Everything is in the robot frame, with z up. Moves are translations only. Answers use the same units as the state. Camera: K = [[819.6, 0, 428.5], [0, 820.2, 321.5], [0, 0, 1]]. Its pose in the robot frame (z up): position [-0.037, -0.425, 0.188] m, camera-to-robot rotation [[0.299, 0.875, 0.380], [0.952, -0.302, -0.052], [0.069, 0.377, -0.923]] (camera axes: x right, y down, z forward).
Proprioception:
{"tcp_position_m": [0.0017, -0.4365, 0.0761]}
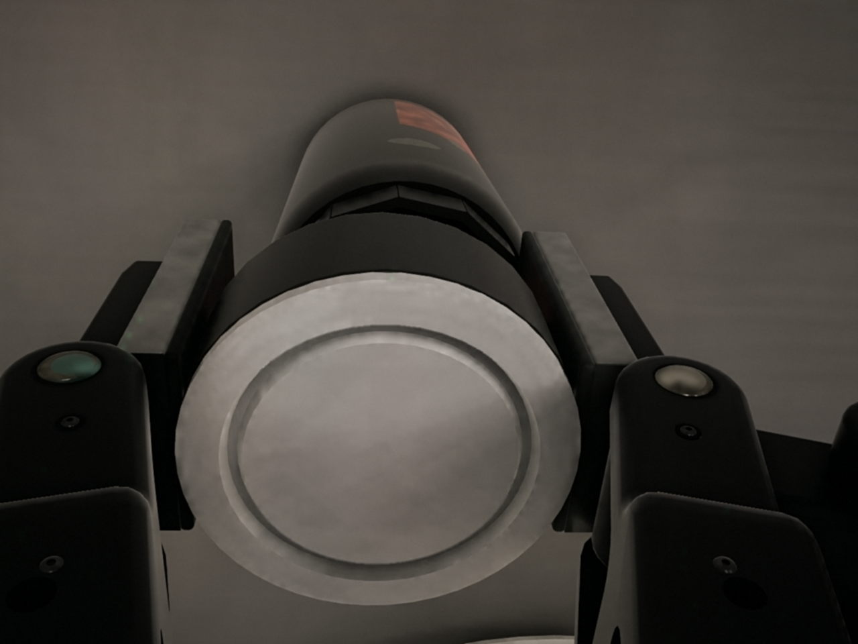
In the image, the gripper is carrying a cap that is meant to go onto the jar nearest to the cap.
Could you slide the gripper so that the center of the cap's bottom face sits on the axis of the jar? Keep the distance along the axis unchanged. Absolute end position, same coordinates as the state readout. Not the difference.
[0.0030, -0.4332, 0.0761]
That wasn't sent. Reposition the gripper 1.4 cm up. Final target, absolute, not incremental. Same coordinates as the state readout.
[0.0017, -0.4365, 0.0901]
